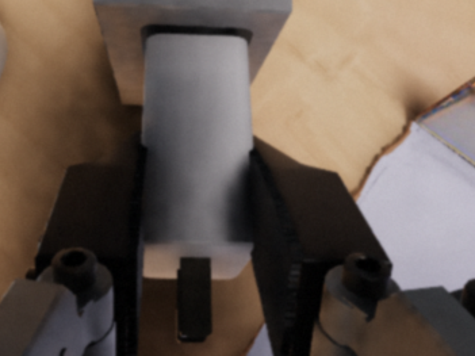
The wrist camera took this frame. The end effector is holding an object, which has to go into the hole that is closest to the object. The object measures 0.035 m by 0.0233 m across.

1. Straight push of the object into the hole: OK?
No. Tilt the object's rear end 13 degrees away from the viewer, pivoting on its leading end. Shift the object 0.10 cm toward the viewer. Then push it straight in.
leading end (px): (192, 70)
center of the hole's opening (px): (193, 53)
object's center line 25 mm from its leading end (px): (192, 164)
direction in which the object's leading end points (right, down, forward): [0.01, -0.88, 0.48]
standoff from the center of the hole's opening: 0.42 cm
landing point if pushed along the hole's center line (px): (192, 54)
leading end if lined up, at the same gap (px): (192, 69)
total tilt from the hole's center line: 13 degrees
